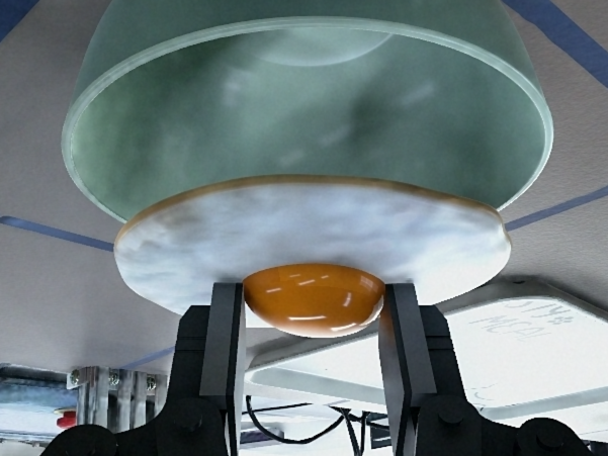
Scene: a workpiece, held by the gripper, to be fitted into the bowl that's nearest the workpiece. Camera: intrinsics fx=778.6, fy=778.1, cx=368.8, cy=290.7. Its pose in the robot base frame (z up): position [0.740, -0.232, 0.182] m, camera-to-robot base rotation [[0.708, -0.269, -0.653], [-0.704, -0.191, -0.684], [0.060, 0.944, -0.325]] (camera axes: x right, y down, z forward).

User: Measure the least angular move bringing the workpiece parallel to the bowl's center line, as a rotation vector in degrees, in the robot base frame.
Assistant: [0, 1, 0]
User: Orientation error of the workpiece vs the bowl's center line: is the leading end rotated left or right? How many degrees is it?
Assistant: Right, 0.9°
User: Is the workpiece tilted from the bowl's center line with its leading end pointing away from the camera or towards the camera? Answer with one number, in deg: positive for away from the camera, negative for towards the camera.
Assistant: -1.1
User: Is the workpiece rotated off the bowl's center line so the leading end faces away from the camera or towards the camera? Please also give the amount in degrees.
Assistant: Towards, 1.1°
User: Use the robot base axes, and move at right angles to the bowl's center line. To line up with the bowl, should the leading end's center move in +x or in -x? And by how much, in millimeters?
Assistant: -x, 1 mm
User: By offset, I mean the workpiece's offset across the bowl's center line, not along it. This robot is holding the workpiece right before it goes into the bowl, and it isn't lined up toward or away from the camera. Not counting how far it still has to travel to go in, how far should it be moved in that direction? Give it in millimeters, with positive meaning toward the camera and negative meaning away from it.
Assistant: -1 mm
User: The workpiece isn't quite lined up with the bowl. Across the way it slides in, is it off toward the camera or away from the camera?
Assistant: toward
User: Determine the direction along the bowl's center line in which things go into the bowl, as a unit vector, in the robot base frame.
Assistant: [0.00, 0.00, -1.00]
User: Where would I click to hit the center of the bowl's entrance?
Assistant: (314, 174)
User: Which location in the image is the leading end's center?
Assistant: (316, 257)
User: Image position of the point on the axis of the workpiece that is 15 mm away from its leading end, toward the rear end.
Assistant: (318, 316)
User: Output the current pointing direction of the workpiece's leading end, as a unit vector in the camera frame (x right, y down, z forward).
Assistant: [-0.04, -0.95, 0.31]
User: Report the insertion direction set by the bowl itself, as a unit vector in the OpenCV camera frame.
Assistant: [-0.06, -0.94, 0.33]
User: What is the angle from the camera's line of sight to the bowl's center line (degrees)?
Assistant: 62.3°
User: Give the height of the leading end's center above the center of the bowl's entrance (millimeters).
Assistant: 23 mm
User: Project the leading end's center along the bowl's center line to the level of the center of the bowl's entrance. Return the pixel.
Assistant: (313, 172)
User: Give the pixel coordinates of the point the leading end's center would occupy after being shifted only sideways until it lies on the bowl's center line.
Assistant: (317, 258)
